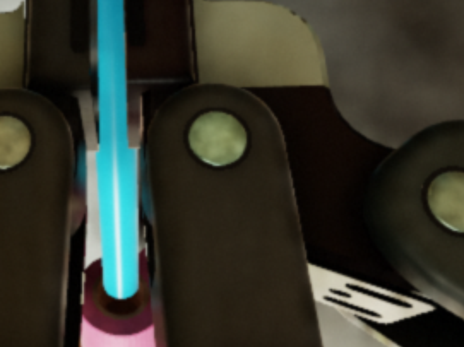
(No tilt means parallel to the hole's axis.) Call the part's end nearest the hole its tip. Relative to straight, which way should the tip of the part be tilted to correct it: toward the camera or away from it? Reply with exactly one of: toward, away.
away
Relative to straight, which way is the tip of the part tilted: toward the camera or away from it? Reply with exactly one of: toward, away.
toward
